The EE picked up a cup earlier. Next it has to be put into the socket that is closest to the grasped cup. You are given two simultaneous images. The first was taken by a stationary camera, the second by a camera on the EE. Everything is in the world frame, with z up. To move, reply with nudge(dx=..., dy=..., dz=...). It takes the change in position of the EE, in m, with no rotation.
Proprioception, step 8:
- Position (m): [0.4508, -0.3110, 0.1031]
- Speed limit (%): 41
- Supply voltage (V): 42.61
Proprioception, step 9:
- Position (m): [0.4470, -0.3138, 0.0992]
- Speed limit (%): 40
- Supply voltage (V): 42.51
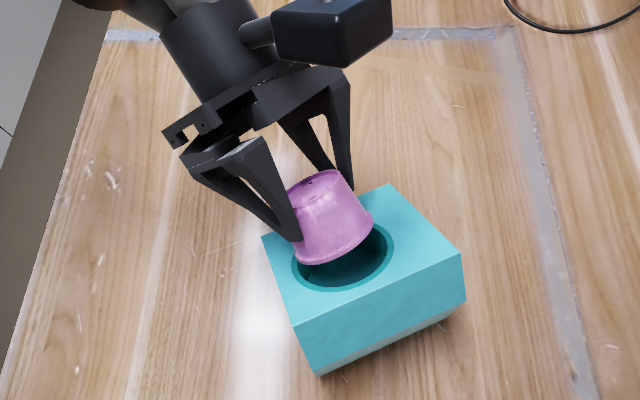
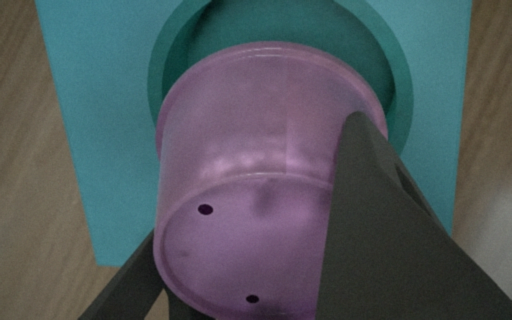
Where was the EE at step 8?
[0.4508, -0.3110, 0.1031]
